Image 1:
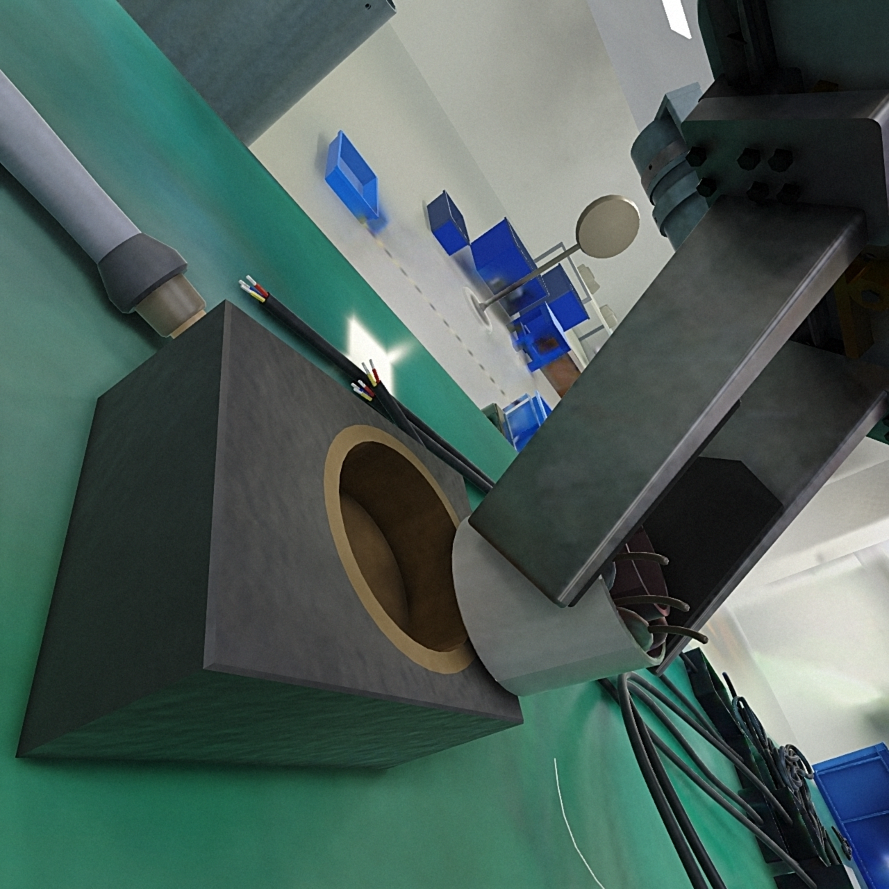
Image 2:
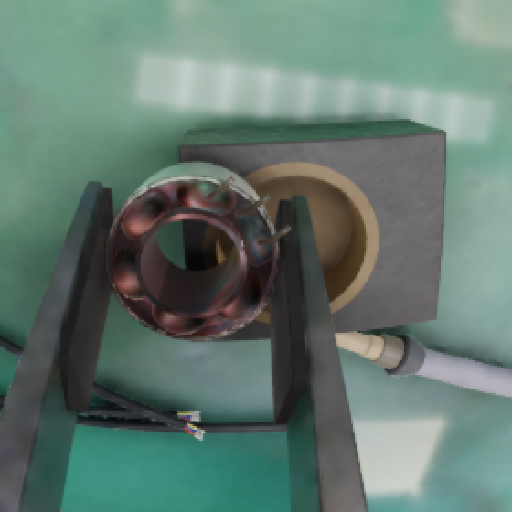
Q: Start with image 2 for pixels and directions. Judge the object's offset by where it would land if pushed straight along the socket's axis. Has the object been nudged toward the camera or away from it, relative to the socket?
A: Toward it
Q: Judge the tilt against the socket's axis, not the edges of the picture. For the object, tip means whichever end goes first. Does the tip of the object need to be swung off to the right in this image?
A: Yes.
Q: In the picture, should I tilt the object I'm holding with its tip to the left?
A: No
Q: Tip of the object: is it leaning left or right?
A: Left.
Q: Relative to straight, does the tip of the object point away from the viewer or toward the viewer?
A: away
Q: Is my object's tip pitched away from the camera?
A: Yes.
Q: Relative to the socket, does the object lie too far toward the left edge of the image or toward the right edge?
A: It lies too far toward the left edge.
